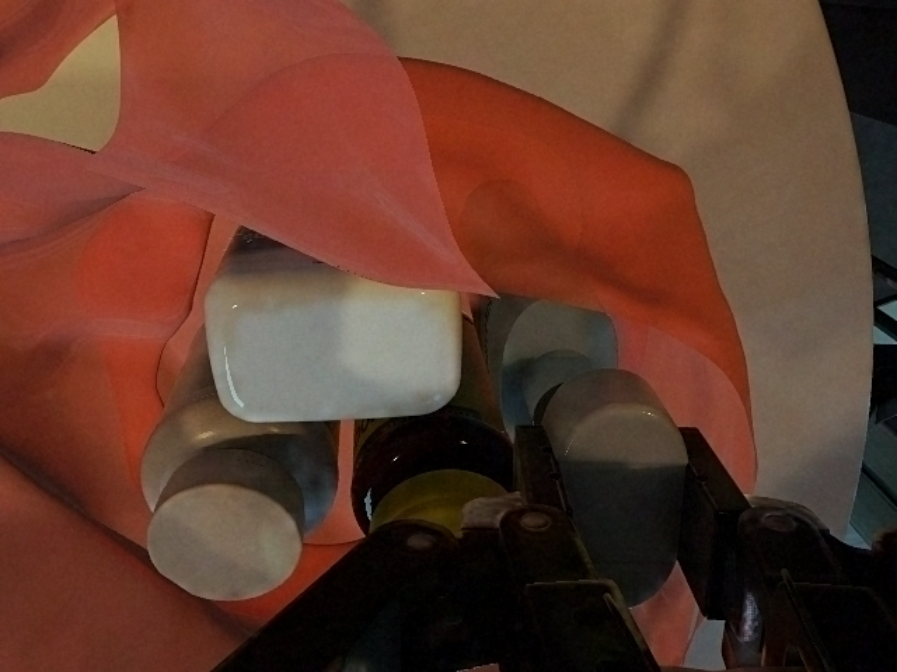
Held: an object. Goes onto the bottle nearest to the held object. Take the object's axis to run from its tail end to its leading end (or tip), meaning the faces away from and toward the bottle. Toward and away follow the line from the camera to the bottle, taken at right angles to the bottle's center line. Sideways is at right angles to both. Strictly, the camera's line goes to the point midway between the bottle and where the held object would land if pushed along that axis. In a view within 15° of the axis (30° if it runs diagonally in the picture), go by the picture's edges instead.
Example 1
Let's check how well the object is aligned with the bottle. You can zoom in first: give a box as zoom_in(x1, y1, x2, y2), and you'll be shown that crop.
zoom_in(390, 270, 720, 600)
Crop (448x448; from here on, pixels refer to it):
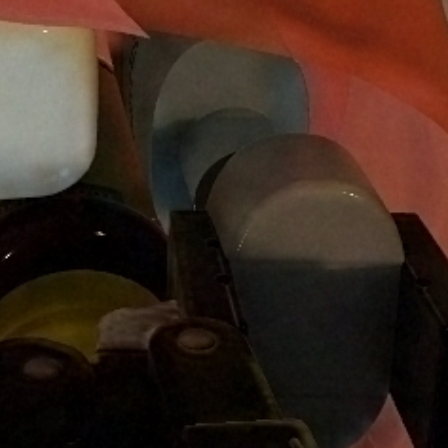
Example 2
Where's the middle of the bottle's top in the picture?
[249, 196]
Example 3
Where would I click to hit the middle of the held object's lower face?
[283, 265]
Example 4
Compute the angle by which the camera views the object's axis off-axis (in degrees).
28°
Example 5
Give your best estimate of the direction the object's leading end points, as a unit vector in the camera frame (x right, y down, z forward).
[0.01, -0.29, 0.96]
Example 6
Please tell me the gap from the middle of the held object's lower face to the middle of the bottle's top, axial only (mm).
6.3 mm
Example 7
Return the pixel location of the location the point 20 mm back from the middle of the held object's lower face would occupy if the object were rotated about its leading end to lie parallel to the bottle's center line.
[319, 348]
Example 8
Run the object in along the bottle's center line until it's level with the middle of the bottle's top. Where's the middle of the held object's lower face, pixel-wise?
[274, 242]
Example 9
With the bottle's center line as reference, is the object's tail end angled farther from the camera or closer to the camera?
Closer
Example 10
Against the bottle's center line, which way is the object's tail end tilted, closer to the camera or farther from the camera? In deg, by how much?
Closer, 11°
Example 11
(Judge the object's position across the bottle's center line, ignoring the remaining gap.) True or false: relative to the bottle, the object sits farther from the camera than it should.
True
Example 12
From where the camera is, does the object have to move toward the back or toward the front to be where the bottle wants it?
front
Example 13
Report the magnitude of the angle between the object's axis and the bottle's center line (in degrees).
11°
